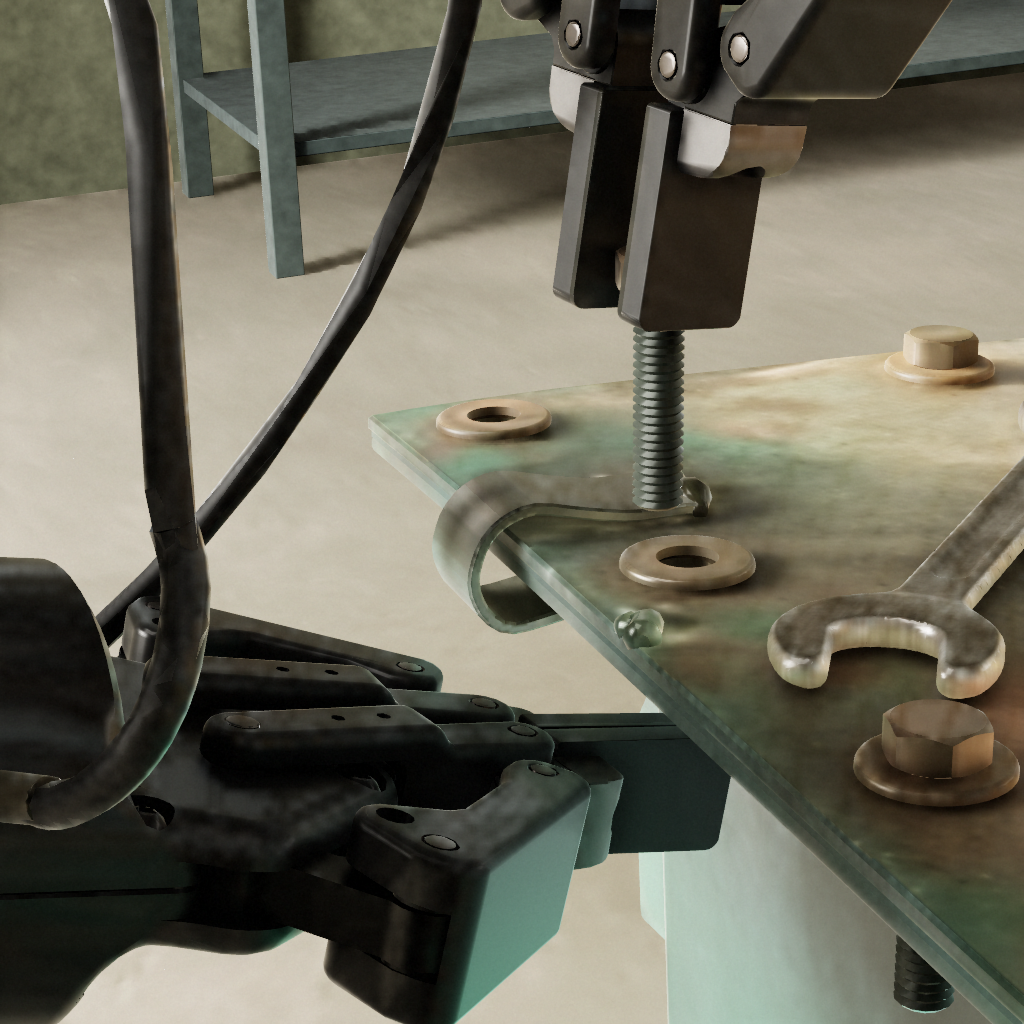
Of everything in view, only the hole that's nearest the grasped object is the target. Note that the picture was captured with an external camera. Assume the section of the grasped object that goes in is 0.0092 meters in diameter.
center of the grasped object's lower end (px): [657, 504]
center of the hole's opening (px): [687, 556]
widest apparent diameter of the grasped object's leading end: 50 px
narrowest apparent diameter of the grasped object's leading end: 18 px
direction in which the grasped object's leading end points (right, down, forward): [0.01, 0.94, 0.35]
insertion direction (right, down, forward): [0.00, 0.94, 0.33]
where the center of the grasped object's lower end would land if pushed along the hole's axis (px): [657, 540]
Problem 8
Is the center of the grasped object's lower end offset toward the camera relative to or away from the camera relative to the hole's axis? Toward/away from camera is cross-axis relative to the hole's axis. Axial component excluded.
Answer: away
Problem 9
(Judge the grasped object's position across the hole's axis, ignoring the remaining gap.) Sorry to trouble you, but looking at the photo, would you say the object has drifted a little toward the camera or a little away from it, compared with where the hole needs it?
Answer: away
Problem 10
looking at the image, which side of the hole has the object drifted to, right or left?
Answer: left
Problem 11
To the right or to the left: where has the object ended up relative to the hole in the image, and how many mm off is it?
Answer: To the left, 5.4 mm
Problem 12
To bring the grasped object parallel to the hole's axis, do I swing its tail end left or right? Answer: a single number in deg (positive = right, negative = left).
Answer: 0
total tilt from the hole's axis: 1 deg
